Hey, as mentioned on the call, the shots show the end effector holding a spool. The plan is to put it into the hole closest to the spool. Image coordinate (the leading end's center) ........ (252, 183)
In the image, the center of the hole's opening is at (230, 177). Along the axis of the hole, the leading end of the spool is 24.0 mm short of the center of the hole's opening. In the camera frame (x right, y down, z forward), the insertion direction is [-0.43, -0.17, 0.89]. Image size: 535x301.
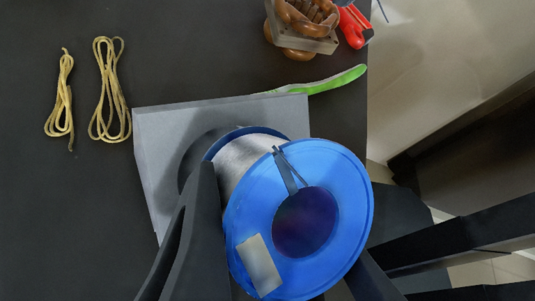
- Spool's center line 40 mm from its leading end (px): (305, 222)
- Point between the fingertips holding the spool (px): (261, 183)
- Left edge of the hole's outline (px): (177, 183)
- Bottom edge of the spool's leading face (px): (252, 237)
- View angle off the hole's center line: 24°
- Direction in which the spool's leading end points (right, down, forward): [-0.42, -0.18, 0.89]
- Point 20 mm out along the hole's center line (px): (245, 188)
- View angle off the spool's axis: 28°
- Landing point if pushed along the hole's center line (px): (233, 170)

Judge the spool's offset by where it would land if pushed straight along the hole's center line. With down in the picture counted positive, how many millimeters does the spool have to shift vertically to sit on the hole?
3 mm

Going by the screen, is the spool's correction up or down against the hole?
The correction is down on the screen.

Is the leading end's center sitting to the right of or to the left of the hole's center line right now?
Right

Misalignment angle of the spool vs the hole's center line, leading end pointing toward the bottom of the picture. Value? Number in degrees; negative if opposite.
-1
